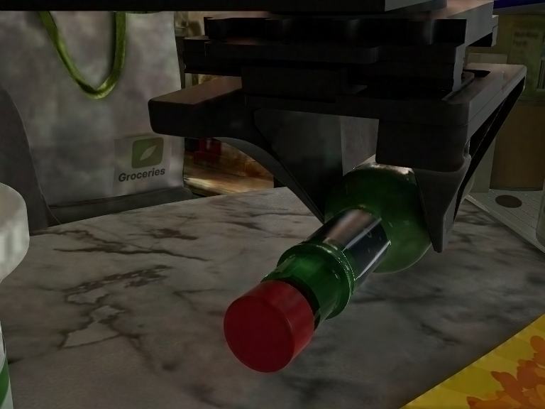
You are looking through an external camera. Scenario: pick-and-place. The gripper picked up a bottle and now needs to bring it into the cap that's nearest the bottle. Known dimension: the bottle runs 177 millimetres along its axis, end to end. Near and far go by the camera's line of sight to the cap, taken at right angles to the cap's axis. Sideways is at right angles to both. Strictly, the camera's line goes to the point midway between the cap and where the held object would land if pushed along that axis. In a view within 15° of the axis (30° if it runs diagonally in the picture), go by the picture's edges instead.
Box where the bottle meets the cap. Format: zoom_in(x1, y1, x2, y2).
zoom_in(230, 209, 430, 409)
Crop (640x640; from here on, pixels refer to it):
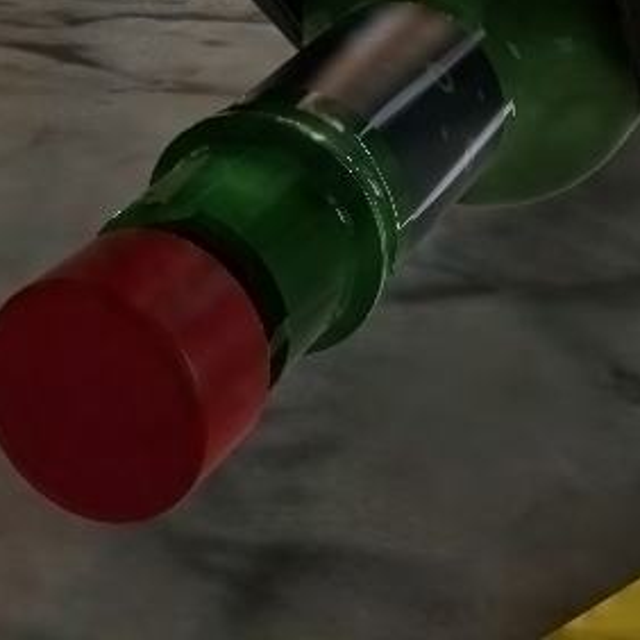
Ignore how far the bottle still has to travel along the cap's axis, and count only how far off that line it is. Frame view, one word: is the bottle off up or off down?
up
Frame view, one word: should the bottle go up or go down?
down
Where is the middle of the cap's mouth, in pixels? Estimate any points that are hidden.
(158, 344)
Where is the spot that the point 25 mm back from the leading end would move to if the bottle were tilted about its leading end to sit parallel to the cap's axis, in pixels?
(289, 222)
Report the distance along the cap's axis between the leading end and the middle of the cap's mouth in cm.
0.4 cm
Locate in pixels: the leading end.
(183, 309)
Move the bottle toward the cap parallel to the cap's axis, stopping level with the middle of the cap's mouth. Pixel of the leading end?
(164, 325)
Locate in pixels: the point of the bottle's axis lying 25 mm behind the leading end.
(291, 206)
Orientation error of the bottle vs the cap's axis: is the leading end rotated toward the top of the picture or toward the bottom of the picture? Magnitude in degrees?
2° down
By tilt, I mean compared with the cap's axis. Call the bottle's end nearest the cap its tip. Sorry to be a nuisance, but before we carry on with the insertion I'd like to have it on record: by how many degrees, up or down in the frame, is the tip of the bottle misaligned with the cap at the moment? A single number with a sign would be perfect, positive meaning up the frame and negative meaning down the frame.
-2°
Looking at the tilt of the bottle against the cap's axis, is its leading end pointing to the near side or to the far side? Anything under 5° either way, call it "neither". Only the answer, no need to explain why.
neither
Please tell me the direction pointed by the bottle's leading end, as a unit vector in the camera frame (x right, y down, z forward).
[-0.49, 0.29, -0.82]
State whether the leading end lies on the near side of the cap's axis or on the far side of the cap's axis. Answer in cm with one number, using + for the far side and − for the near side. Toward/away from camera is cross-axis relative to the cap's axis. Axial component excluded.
-0.2
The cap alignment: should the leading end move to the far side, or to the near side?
Far side
